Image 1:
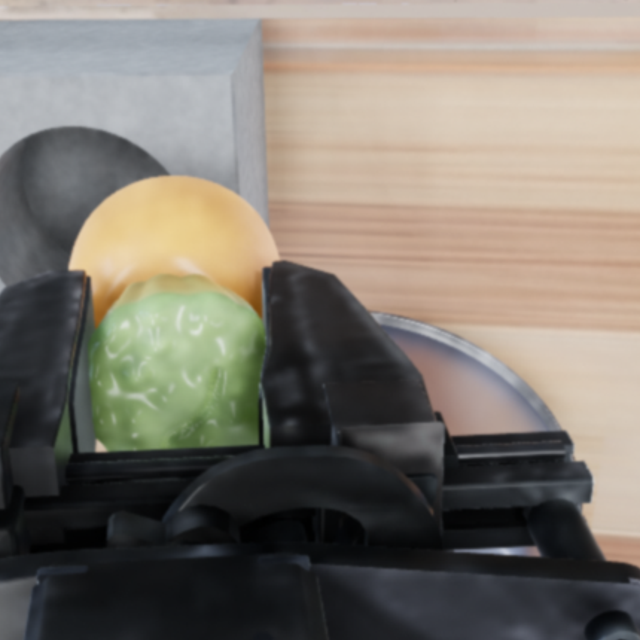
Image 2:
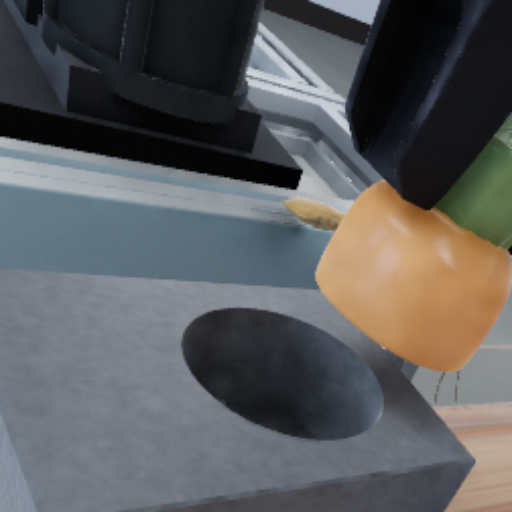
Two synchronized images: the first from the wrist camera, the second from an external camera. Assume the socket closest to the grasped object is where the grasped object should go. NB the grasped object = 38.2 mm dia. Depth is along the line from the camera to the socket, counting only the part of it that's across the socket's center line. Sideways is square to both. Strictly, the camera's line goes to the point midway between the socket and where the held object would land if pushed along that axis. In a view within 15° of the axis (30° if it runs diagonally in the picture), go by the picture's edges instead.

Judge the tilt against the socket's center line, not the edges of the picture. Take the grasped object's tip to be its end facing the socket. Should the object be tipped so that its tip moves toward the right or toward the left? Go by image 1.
Its tip should move toward the right.
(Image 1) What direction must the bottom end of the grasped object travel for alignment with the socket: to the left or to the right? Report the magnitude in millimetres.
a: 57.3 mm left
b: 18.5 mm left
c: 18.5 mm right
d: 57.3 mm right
b
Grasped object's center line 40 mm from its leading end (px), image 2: (501, 144)
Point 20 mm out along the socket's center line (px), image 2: (317, 285)
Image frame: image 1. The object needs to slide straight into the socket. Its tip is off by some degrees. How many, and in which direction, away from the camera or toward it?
5.6 degrees, away from the camera.
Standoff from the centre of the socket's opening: 13.5 mm
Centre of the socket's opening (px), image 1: (83, 232)
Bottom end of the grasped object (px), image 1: (174, 269)
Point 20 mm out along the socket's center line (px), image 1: (54, 278)
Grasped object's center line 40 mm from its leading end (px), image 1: (176, 388)
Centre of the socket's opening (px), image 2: (287, 369)
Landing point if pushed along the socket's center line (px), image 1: (187, 238)
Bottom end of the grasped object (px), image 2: (390, 320)
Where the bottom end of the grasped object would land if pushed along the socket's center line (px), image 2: (367, 370)
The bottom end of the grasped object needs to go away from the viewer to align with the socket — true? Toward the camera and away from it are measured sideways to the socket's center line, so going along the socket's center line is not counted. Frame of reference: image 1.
Yes
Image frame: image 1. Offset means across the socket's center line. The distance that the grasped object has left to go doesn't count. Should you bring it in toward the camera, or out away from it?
Out away from it
